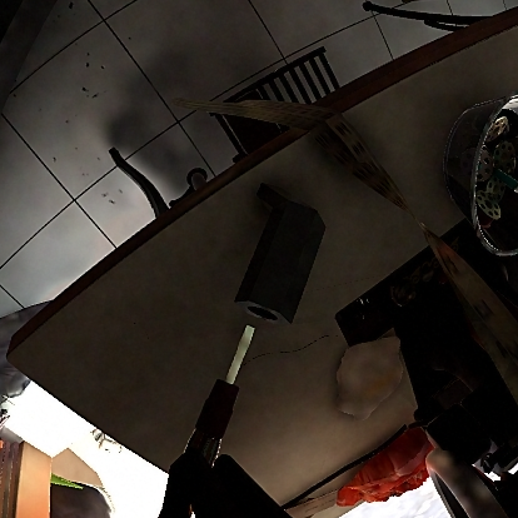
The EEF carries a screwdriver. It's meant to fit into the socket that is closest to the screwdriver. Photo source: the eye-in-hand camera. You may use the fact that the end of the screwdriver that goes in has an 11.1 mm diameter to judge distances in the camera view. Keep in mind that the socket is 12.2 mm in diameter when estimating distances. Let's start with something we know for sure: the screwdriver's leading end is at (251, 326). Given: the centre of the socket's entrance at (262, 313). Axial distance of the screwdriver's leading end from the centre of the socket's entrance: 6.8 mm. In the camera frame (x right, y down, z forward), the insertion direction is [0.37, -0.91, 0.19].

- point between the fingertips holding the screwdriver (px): (200, 459)
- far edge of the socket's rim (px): (261, 316)
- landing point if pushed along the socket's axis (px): (257, 310)
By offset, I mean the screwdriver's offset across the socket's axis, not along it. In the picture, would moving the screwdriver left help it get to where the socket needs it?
No
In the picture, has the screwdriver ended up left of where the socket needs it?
Yes
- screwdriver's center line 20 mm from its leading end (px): (230, 377)
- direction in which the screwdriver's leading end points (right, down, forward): [0.37, -0.92, 0.12]
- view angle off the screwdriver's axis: 83.2 deg
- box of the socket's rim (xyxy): [247, 306, 277, 319]
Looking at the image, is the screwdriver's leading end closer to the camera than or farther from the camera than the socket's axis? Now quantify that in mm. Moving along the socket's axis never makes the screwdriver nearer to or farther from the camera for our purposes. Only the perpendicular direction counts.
2 mm closer
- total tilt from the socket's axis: 4.1 deg
